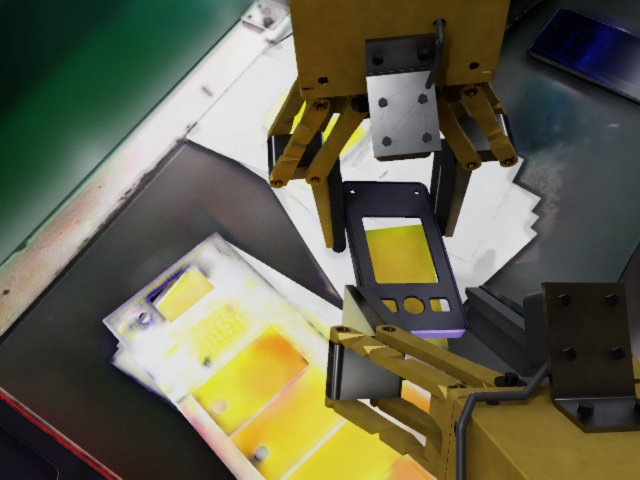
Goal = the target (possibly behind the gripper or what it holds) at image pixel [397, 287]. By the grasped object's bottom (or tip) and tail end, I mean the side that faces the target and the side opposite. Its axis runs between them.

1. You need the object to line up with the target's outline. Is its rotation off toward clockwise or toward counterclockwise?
It's off toward counterclockwise.

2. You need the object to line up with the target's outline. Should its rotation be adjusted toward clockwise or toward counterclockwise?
It should be adjusted toward clockwise.

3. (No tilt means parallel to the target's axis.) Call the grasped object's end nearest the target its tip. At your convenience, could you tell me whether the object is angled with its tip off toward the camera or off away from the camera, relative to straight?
Toward

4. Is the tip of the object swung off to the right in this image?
No.

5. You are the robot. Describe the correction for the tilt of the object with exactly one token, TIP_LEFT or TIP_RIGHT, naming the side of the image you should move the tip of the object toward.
TIP_RIGHT

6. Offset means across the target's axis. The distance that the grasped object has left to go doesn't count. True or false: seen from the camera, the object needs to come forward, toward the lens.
True
